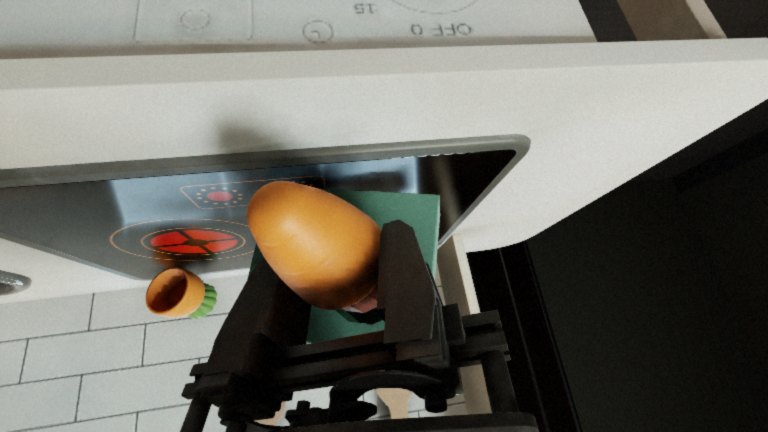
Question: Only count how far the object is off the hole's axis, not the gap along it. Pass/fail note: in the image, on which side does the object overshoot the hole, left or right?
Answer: Left
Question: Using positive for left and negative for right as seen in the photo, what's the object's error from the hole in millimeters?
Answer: +1.3 mm
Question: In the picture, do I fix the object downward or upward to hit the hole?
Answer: Fix it downward in the picture.
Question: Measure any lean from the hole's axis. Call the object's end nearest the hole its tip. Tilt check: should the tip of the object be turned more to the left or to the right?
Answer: left
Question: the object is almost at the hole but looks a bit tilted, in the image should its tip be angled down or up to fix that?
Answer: its tip should be angled up.
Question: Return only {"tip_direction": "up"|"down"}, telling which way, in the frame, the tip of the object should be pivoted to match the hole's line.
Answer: {"tip_direction": "up"}
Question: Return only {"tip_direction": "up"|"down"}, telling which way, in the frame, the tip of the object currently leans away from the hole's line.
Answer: {"tip_direction": "down"}
